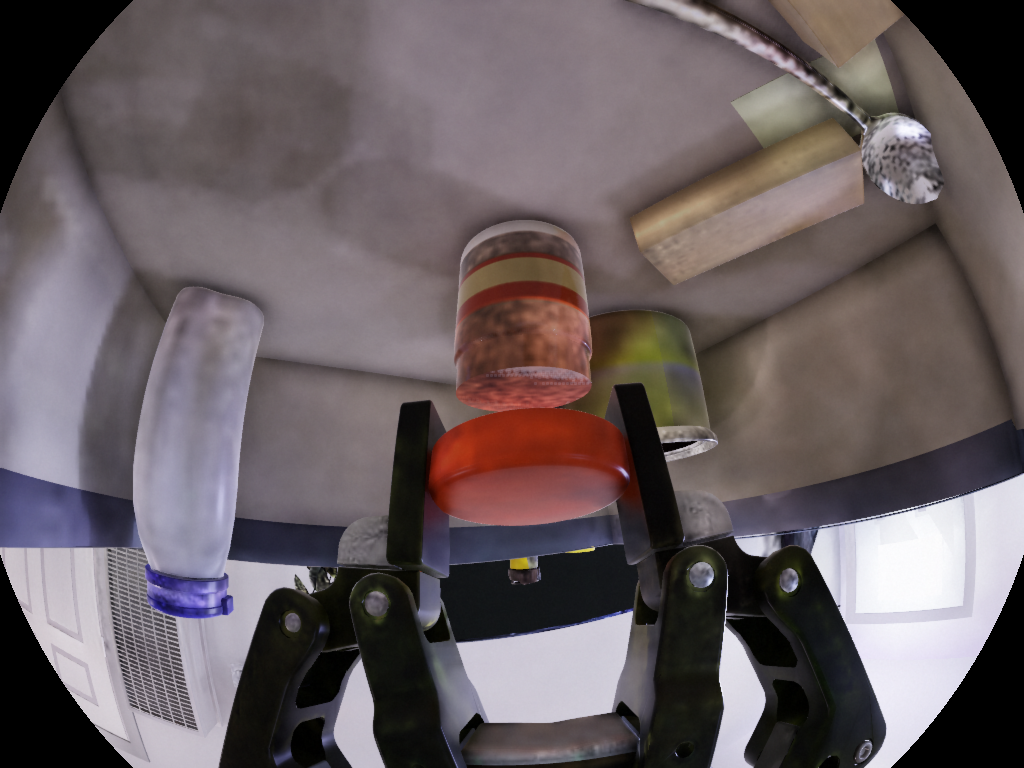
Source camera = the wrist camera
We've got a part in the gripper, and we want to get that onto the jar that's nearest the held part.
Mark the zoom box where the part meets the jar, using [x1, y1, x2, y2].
[230, 150, 690, 610]
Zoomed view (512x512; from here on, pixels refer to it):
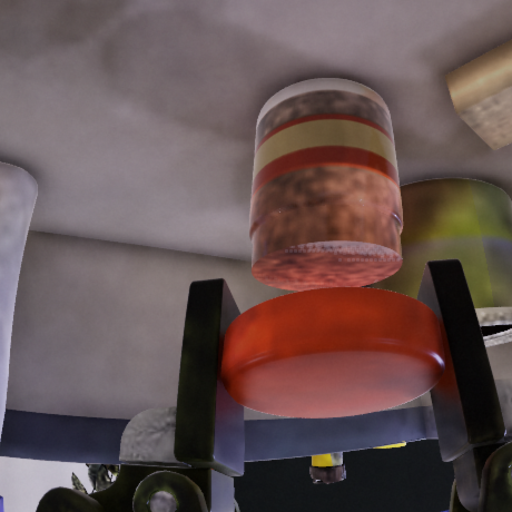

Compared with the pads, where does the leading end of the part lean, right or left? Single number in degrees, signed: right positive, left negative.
1

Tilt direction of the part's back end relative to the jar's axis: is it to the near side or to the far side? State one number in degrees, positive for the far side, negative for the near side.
-16

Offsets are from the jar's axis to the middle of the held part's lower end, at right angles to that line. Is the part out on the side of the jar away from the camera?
No

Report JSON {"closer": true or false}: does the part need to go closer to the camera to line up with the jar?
{"closer": false}
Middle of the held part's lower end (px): (331, 343)
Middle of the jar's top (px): (326, 270)
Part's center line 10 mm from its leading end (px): (335, 390)
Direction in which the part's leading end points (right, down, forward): [-0.04, -0.81, 0.59]
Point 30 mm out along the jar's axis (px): (333, 386)

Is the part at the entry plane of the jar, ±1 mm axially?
No
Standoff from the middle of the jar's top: 22.1 mm
